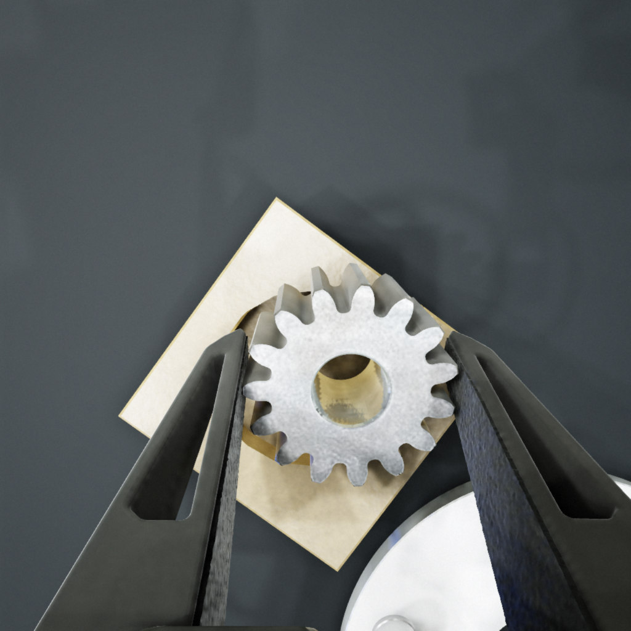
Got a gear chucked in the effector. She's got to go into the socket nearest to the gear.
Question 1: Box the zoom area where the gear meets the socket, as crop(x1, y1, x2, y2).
crop(170, 150, 550, 530)
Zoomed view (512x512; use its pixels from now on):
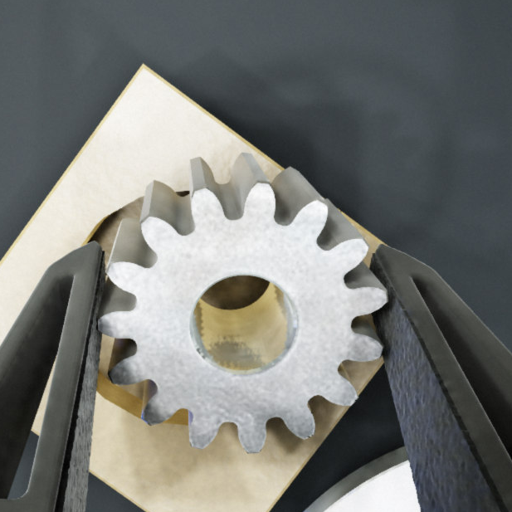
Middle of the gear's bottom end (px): (230,270)
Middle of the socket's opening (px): (180,309)
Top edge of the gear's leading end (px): (232,151)
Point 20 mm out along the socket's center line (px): (177,333)
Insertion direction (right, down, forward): [0.00, -0.07, 1.00]

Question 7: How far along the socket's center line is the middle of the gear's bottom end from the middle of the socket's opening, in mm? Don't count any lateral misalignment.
Can't tell exactly from nearly end-on: probably 0 to 13 mm. A side view would help.
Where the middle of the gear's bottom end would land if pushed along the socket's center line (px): (228,265)

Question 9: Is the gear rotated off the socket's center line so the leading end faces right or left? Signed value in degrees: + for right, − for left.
-1.4

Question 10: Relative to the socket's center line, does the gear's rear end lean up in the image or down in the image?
Down

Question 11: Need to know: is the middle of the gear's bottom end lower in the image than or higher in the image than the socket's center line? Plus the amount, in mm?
Higher, 8.3 mm

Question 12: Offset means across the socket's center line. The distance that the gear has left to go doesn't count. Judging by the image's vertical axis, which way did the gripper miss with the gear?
Up
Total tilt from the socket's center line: 10.5 deg
